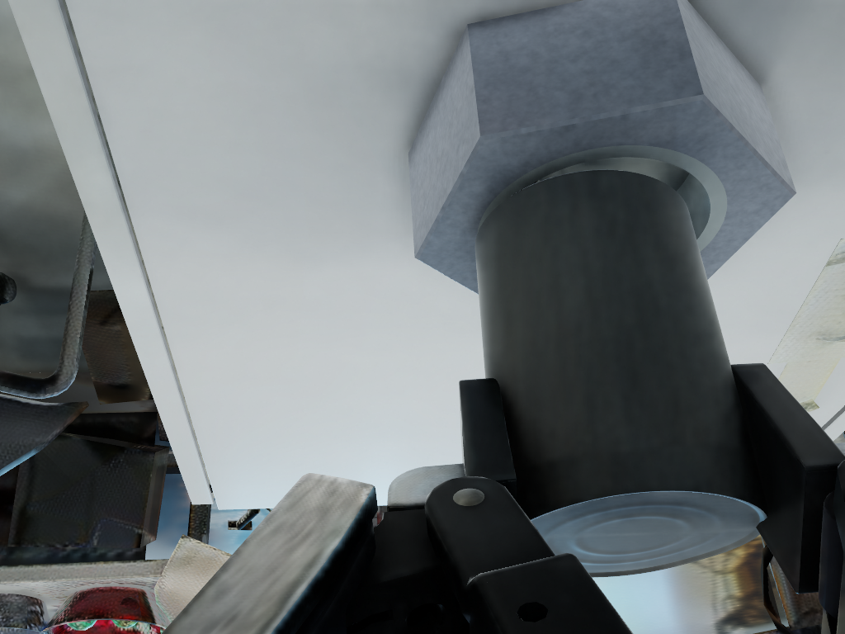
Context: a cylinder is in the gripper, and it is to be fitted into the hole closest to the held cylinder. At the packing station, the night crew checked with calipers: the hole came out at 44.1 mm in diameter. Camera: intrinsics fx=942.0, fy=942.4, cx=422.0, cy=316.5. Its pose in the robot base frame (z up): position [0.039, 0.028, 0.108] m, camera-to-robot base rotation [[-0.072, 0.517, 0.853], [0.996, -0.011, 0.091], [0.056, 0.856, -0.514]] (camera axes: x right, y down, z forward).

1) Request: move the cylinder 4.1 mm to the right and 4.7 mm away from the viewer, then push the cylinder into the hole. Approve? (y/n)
Yes. It's already straight, so go ahead.
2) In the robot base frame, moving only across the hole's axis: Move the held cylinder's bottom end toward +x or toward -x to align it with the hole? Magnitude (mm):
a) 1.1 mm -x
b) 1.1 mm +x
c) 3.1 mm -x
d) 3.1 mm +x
d
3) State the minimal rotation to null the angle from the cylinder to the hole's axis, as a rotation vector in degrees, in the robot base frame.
[0, 0, 0]
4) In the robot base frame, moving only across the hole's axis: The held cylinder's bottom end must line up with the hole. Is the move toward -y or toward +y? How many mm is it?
+y, 5.4 mm
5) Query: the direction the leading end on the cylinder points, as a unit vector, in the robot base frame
[0.01, 0.00, -1.00]
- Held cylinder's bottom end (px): x=580, y=235
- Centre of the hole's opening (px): x=600, y=228
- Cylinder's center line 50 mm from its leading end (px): x=621, y=470
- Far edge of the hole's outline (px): x=609, y=284
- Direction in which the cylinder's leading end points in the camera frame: [-0.05, -0.85, 0.52]
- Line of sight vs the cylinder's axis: 55 degrees
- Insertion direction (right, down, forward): [-0.06, -0.86, 0.51]
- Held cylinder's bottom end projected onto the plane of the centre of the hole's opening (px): x=577, y=219
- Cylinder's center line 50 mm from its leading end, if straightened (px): x=621, y=471
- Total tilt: 0 degrees
